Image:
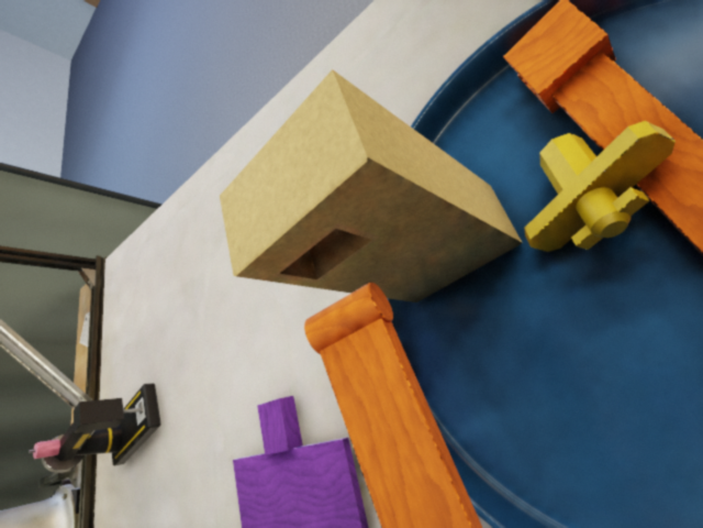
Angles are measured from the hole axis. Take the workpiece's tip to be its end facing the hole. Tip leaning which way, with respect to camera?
Toward the camera.

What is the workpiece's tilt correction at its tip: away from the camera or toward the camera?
The tip needs 2° away from the camera.

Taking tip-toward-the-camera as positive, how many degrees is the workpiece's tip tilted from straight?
2 degrees

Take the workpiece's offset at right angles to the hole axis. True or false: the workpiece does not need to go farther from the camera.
False

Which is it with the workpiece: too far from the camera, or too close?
Too close to the camera, 8 mm.

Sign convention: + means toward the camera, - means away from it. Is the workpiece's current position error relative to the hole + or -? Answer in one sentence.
The error is +.

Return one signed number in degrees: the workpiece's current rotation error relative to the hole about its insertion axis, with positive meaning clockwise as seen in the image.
13

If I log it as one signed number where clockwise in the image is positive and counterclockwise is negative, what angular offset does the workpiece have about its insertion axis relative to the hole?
13°

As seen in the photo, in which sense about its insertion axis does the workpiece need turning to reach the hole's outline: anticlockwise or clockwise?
anticlockwise

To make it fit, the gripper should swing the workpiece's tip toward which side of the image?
Right
